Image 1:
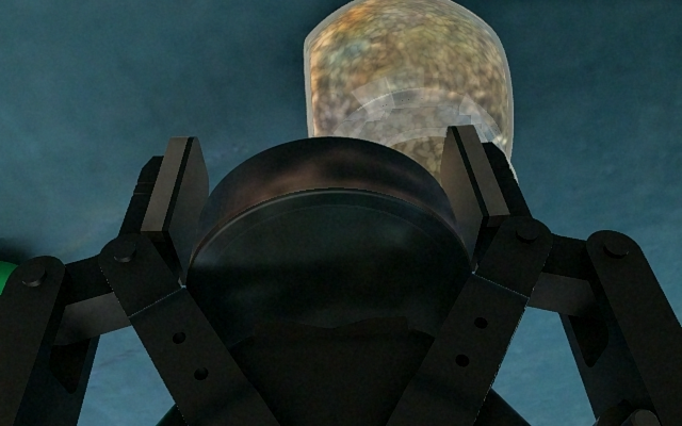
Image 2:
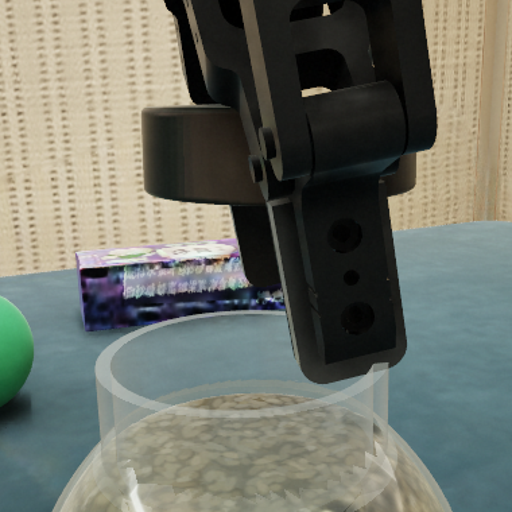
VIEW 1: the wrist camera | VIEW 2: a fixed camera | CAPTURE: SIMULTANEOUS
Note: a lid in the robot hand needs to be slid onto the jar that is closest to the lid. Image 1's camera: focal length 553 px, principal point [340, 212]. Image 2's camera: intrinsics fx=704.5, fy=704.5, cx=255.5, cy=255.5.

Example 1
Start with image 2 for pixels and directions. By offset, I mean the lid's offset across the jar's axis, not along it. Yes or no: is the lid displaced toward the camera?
No
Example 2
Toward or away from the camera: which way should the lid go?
Toward the camera
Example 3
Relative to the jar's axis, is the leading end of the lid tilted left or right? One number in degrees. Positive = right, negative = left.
0
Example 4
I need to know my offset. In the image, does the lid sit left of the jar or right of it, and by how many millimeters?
Right of it, 9 mm
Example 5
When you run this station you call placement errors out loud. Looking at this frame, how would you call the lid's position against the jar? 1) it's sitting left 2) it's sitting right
2
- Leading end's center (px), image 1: [327, 247]
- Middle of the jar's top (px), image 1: [423, 211]
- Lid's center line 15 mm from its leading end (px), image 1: [330, 289]
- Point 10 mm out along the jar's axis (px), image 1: [429, 231]
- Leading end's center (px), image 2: [279, 186]
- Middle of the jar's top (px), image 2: [242, 353]
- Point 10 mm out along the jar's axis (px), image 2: [241, 307]
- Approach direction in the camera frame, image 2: [0.03, 0.97, 0.22]
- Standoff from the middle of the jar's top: 31 mm
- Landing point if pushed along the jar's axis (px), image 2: [281, 306]
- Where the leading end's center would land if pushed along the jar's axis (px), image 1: [323, 179]
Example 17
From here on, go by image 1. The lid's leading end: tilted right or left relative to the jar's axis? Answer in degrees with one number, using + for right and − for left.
0
